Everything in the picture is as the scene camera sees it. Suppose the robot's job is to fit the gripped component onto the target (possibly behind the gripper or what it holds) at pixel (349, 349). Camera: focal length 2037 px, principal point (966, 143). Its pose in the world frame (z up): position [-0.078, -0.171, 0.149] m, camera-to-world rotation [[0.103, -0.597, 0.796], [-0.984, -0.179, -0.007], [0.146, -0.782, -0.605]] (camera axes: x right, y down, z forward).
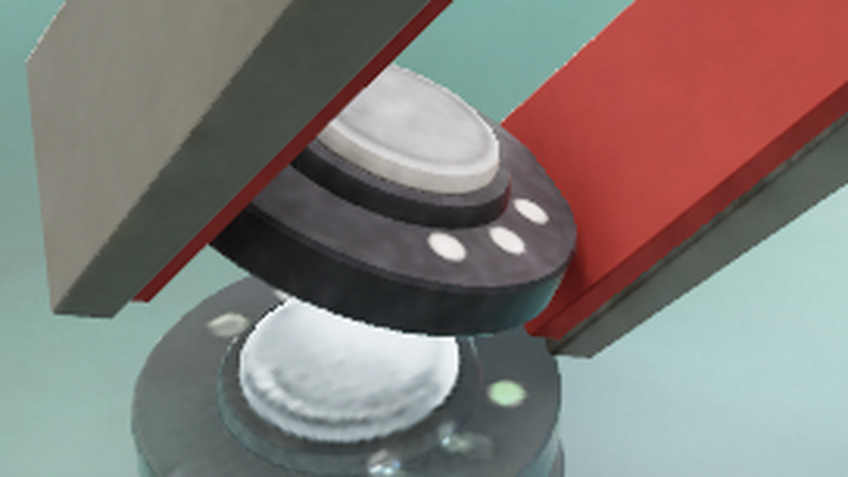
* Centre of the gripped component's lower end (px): (356, 205)
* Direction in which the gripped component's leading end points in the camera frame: [-0.49, 0.81, 0.32]
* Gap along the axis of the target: 11.9 mm
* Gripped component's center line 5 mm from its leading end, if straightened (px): (354, 159)
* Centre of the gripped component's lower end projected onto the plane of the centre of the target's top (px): (361, 308)

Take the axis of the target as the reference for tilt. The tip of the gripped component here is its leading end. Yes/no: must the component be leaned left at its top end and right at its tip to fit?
yes

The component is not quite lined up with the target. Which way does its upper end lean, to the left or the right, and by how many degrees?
To the right, 24°

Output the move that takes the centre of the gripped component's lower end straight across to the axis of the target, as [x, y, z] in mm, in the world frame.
[-5.1, -0.8, 0.0]

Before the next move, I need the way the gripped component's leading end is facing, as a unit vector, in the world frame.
[-0.28, 0.34, -0.90]

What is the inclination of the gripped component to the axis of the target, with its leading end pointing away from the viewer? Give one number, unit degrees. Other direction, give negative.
-9

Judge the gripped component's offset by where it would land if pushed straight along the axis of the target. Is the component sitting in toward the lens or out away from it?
out

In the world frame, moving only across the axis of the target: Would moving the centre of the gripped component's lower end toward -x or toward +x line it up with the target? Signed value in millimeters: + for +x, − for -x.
-5.1

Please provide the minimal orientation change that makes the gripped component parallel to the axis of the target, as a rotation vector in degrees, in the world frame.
[-20, -17, 0]

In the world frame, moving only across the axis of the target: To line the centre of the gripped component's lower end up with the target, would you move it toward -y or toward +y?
-y
